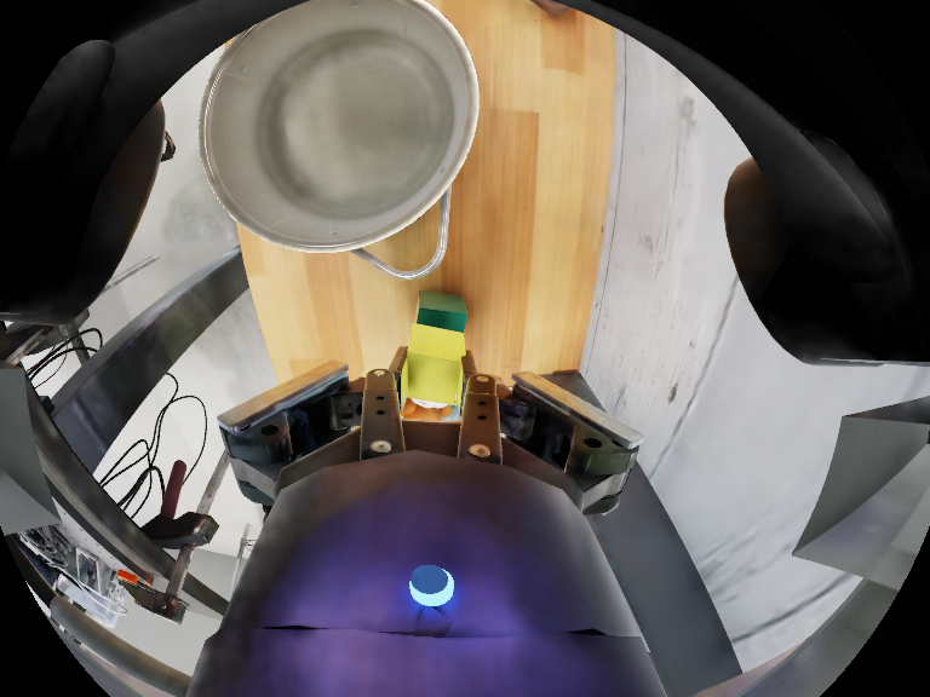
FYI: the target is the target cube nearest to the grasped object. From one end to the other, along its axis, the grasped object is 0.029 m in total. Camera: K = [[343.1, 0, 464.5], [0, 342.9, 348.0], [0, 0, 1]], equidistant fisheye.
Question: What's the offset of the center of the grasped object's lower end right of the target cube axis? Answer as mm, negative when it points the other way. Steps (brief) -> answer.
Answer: Leading end at (433,348), target cube at (439,332)
Gap along the axis ≈ 14.1 mm
Pushed straight on, it lands at (432,336)
Its miss has a component of 7.3 px left
Scale that way ≈ 1.65 px/mm
Offset = 7.3 / 1.65 = 4.4 mm
Answer: -4.4
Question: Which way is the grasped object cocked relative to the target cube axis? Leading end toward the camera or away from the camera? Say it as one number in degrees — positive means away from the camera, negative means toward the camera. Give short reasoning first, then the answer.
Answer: Leading end at (433,348)
20 mm back along its center line: (432,369)
If it were straight, that would be at (434,368)
The difference has a component of 0.6 px away from the camera
At about 1.57 px/mm, that's 0.6 / 1.57 = 0.4 mm
Its rear end leans asin(0.4 / 20) = 1° that way, so its leading end points toward the camera
Answer: -1
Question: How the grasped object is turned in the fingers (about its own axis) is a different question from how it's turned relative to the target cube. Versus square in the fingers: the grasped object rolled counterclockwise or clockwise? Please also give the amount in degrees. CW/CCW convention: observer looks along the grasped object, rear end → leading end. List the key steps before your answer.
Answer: Across its leading end, its midline runs from (408,344) to (457,353)
Square in the fingers, that would run from (407,347) to (458,350)
So it's rolled about 9° clockwise
Answer: clockwise, 9°
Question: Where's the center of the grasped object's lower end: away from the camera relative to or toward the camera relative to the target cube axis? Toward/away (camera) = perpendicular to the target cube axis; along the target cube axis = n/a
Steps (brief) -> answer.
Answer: Leading end at (433,348), target cube at (439,332)
Gap along the axis ≈ 14.1 mm
Pushed straight on, it lands at (432,336)
Its miss has a component of 3.6 px away from the camera
Scale that way ≈ 1.44 px/mm
Offset = 3.6 / 1.44 = 2.5 mm
Answer: away
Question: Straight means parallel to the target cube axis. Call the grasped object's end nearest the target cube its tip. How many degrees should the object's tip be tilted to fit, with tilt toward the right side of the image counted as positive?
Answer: -3°
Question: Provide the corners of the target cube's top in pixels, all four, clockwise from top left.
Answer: (418,307), (468,314), (458,356), (411,350)
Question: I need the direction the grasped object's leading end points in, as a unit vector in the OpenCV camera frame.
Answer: [-0.05, -0.54, 0.84]
